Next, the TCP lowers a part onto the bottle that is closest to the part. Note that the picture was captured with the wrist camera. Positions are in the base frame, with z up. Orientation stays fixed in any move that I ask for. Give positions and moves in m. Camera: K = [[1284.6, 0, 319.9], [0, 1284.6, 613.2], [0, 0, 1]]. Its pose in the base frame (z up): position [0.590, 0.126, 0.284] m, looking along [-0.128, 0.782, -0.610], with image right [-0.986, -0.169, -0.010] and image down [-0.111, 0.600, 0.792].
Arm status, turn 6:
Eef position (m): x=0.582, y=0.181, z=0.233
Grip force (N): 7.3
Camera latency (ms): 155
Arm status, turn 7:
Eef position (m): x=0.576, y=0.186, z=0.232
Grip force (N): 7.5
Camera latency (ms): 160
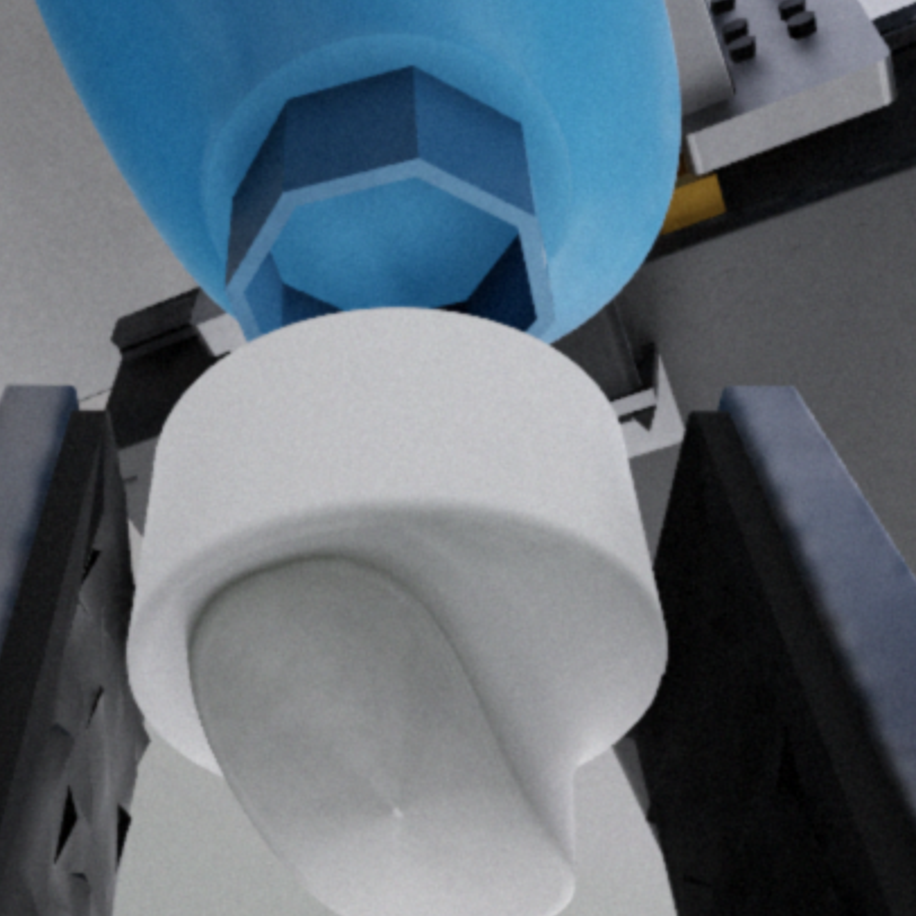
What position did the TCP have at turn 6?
x=0.582, y=0.181, z=0.233
